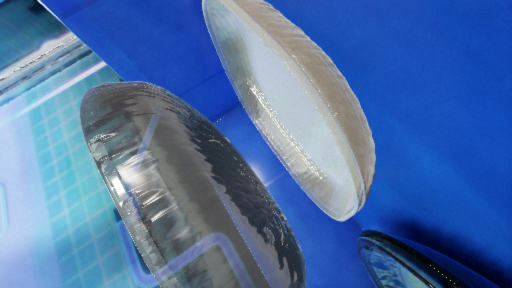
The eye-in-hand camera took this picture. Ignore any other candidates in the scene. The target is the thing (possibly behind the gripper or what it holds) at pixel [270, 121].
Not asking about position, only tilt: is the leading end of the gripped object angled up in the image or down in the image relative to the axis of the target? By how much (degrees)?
5 deg up
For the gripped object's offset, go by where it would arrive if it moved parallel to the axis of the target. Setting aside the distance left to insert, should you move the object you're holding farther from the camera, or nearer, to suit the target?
Farther
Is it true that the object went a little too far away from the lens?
No
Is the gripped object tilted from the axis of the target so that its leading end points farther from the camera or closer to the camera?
Closer
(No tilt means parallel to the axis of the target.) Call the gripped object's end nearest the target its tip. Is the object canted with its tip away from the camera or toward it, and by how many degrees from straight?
Tip toward the camera, 8°
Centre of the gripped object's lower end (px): (243, 171)
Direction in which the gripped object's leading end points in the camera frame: [0.78, -0.62, -0.05]
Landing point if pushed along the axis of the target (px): (289, 141)
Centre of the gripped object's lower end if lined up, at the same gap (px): (229, 148)
